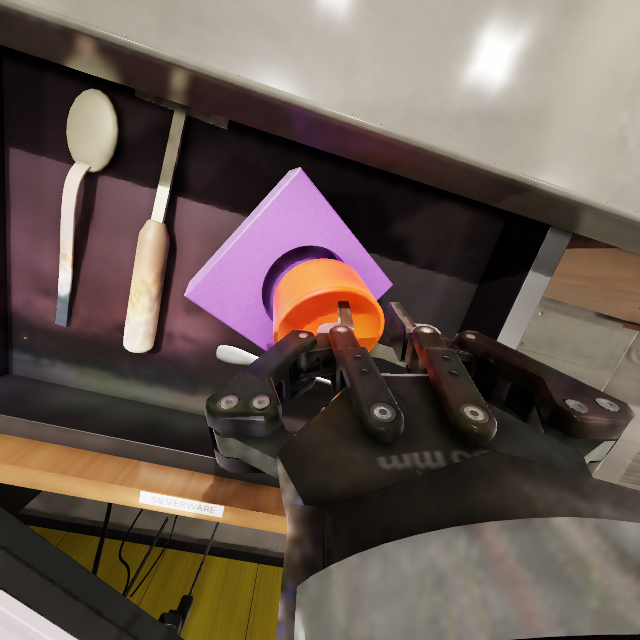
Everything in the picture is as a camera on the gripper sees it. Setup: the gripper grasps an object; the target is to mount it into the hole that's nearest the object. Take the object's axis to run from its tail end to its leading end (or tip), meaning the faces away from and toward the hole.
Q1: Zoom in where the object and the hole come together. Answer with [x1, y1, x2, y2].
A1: [220, 180, 430, 390]
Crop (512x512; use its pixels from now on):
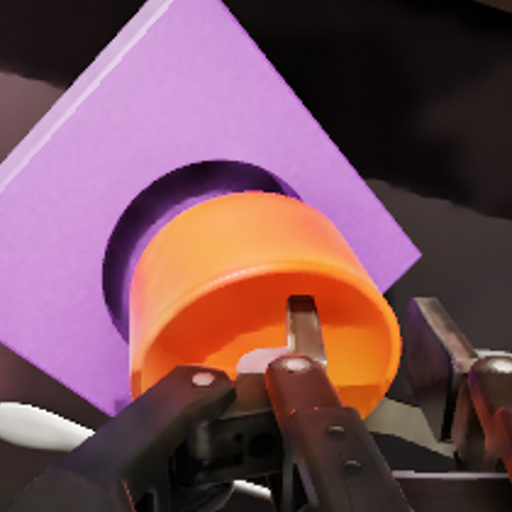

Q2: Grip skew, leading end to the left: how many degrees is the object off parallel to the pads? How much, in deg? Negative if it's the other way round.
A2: 11

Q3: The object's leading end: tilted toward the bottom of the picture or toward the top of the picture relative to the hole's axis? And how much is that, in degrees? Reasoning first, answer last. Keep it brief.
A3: Leading end at [241, 289]
20 mm back along its center line: [256, 338]
If it were straight, that would be at [268, 319]
The difference has a component of 19.3 px toward the bottom of the picture
At about 3.9 px/mm, that's 19.3 / 3.9 = 4.9 mm
Its tail end leans asin(4.9 / 20) = 14° that way, so its leading end points toward the top of the picture
=> up, 14°

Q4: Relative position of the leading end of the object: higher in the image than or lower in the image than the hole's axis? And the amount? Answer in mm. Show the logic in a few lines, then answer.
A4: Leading end at [241, 289], hole at [216, 275]
Gap along the axis ≈ 7.6 mm
Pushed straight in, it lands at [233, 279]
Its miss has a component of 5.5 px toward the bottom of the picture
Scale that way ≈ 3.54 px/mm
Offset = 5.5 / 3.54 = 1.6 mm
=> lower, 1.6 mm
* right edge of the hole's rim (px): [320, 263]
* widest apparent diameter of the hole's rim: 227 px
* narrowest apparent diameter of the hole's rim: 206 px
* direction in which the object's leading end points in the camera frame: [-0.18, -0.64, 0.75]
